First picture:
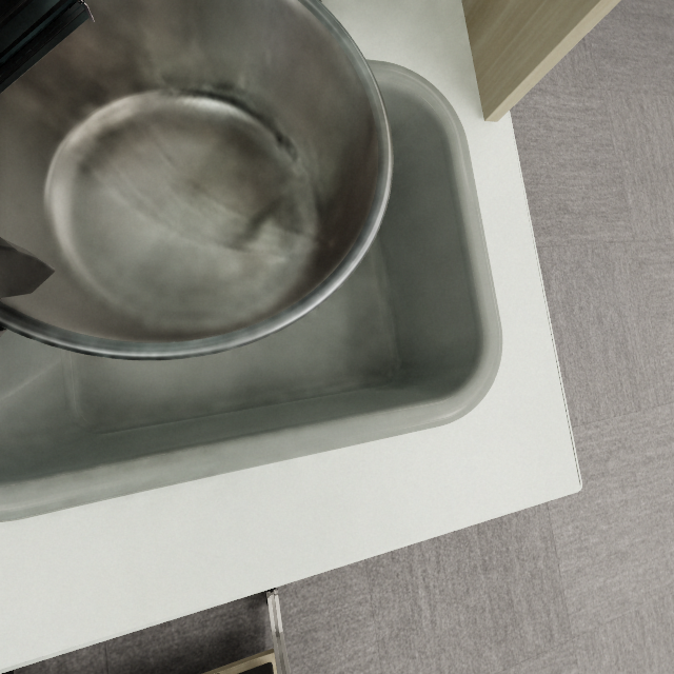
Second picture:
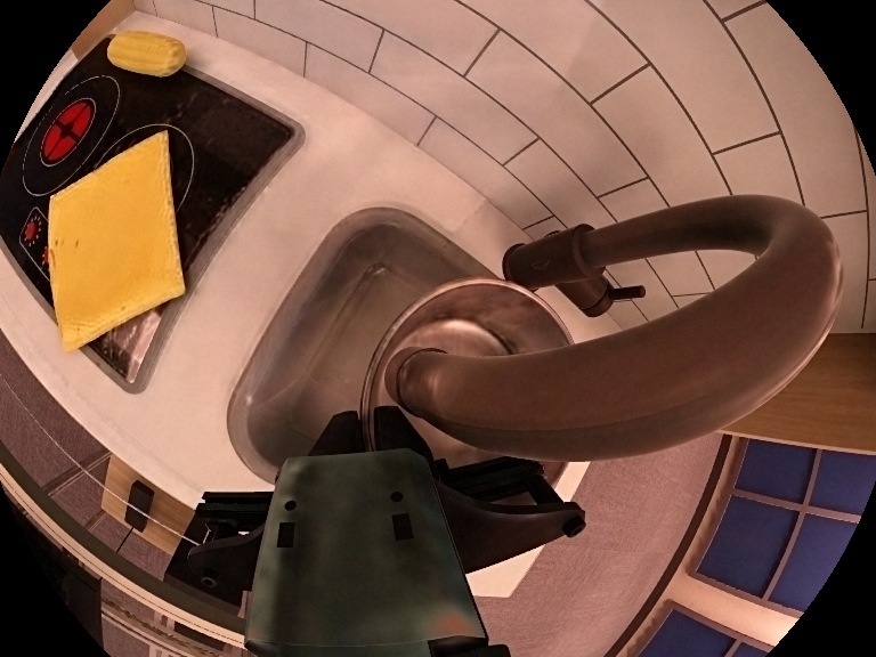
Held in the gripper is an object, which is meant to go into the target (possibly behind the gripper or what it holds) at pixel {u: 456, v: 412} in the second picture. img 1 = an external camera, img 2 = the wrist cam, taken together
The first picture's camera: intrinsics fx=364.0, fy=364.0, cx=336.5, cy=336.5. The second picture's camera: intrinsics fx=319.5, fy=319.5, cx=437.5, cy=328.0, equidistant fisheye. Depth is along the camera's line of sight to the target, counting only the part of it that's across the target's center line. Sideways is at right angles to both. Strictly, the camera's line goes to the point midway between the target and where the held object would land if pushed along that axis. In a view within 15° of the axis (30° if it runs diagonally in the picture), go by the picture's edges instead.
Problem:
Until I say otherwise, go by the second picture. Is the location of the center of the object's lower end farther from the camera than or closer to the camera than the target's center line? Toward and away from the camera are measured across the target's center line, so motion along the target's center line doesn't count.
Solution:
closer
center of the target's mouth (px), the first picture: [239, 240]
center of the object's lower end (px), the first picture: [195, 217]
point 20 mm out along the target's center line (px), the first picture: [239, 219]
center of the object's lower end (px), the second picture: [448, 398]
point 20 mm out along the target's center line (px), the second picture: [471, 420]
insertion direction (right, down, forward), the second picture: [-0.38, 0.02, 0.92]
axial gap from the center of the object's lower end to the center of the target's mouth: 12.1 mm
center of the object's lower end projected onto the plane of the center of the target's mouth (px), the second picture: [440, 395]
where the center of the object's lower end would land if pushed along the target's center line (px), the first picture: [198, 229]
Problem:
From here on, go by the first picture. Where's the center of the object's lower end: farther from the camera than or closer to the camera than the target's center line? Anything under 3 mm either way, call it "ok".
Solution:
farther
